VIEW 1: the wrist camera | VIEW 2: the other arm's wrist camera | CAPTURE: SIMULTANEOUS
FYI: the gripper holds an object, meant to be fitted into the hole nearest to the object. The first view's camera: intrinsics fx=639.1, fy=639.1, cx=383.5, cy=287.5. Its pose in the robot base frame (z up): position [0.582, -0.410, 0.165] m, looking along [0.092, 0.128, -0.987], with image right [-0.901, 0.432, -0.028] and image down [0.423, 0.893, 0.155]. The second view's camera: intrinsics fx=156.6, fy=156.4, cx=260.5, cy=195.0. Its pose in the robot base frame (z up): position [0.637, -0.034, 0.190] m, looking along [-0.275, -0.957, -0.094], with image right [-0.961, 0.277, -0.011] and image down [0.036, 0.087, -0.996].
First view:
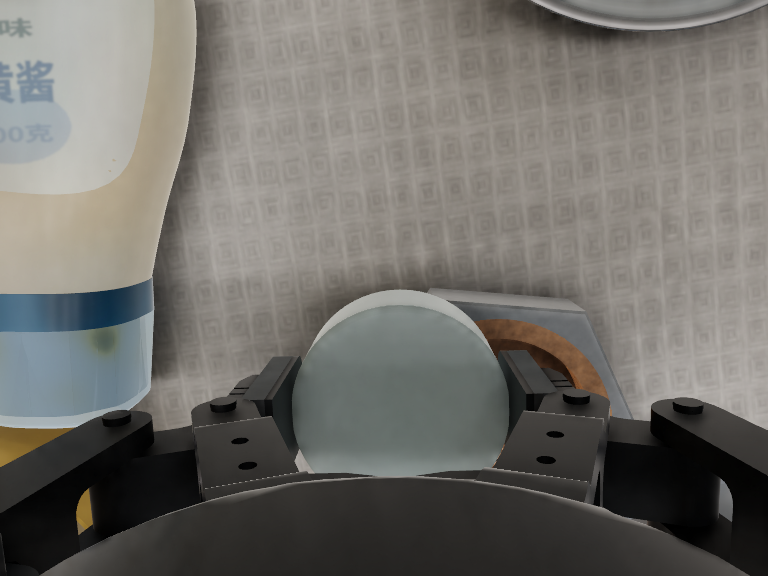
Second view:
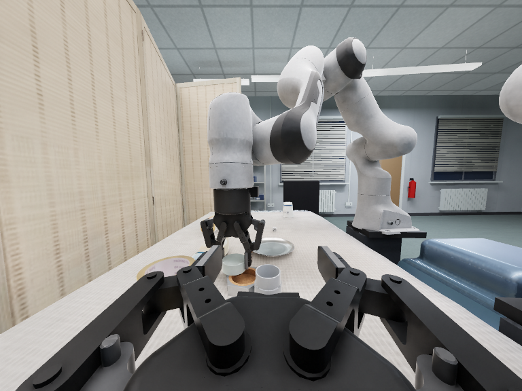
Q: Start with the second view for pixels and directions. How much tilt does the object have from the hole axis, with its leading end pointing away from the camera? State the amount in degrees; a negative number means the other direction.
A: 0.7

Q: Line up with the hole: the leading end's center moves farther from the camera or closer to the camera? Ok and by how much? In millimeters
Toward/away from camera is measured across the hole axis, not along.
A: Closer, 22.5 mm

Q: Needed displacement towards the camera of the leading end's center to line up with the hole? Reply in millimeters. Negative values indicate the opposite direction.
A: 22.5
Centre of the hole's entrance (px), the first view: (496, 431)
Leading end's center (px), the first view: (400, 384)
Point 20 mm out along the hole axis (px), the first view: (508, 462)
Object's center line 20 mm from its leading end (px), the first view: (400, 410)
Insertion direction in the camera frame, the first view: [0.03, -0.16, 0.99]
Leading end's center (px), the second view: (234, 268)
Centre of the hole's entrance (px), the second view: (244, 275)
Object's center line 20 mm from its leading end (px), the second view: (234, 259)
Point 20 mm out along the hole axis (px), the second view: (244, 266)
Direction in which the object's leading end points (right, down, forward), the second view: [0.01, 0.99, 0.11]
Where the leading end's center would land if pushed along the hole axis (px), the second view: (234, 270)
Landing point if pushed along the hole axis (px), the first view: (400, 379)
